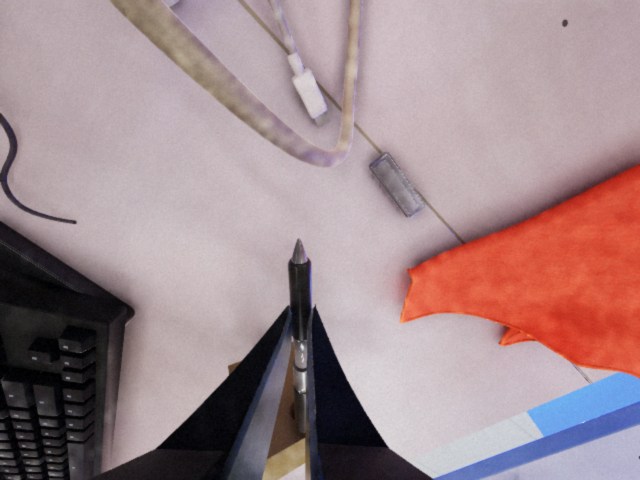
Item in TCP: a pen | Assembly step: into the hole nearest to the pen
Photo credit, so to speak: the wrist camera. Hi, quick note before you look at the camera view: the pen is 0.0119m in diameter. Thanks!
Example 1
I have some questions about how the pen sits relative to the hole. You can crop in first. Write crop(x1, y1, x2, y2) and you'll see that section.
crop(250, 370, 350, 470)
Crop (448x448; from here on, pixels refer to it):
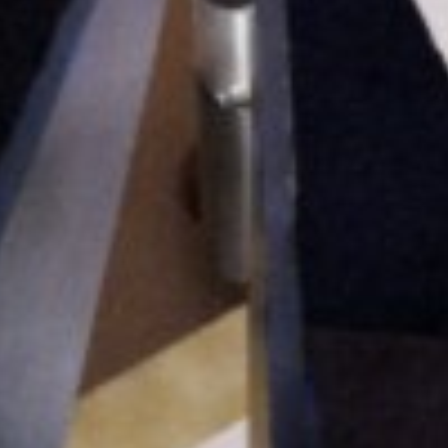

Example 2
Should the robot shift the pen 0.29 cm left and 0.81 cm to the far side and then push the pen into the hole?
Yes. It's already straight, so go ahead.

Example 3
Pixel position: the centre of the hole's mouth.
(224, 179)

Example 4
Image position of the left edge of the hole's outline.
(181, 183)

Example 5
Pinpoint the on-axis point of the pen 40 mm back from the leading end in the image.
(239, 58)

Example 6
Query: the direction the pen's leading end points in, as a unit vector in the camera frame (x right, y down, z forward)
[-0.01, 0.91, 0.42]

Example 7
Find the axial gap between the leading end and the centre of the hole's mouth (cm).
0.06 cm

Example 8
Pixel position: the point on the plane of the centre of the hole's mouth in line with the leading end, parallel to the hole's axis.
(244, 240)
